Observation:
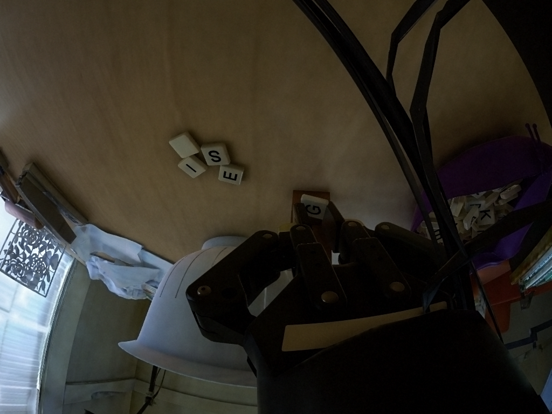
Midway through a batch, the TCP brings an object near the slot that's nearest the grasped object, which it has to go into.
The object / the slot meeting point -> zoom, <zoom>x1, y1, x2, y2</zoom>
<zoom>260, 170, 360, 270</zoom>
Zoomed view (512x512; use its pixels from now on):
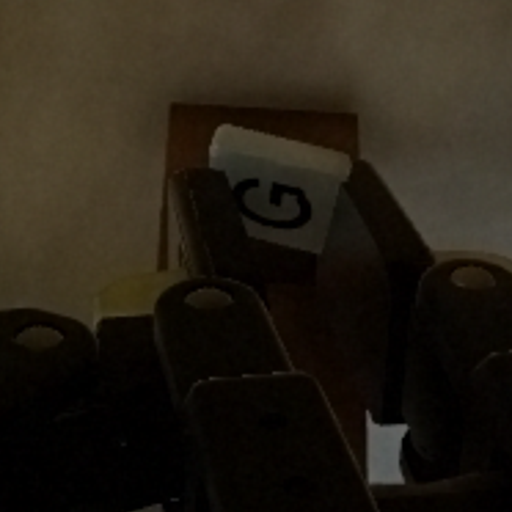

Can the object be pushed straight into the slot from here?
Not yet. Twist the object 14 deg counterclockwise, as seen from its rear end. Then push it straight in.

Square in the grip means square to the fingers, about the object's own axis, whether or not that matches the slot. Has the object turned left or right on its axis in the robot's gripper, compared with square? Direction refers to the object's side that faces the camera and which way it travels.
Left
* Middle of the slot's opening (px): [262, 265]
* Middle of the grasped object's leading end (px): [270, 231]
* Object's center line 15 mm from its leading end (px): [279, 168]
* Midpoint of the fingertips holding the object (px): [267, 228]
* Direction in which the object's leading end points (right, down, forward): [0.05, 0.61, 0.79]
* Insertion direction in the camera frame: [0.04, 0.60, 0.80]
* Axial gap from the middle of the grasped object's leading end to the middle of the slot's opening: 9.3 mm
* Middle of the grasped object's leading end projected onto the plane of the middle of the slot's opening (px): [265, 266]
